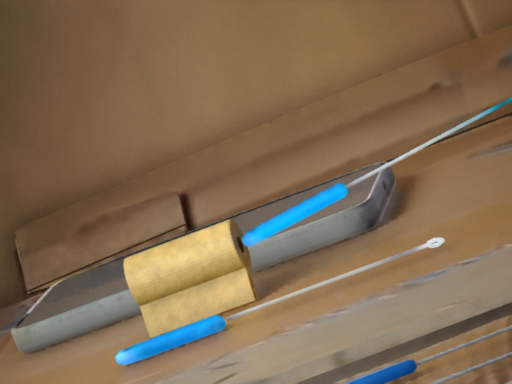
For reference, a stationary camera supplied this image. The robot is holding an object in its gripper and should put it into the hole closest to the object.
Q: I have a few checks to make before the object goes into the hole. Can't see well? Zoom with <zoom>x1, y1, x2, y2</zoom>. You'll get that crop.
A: <zoom>220, 160, 330, 270</zoom>
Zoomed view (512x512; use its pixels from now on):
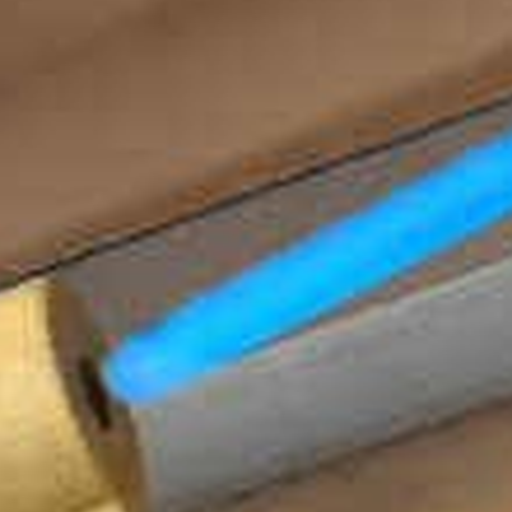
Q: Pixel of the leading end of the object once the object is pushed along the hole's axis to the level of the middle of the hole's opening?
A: (98, 387)
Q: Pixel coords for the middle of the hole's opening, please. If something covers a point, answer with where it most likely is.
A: (95, 392)
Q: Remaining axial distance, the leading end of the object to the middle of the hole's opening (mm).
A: 1 mm
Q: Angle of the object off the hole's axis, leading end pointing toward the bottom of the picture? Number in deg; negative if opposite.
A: 8
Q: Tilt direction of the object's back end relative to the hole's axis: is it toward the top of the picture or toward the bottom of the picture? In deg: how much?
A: 8 degrees up
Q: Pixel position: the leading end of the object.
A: (106, 384)
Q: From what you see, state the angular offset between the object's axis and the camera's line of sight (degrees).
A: 81
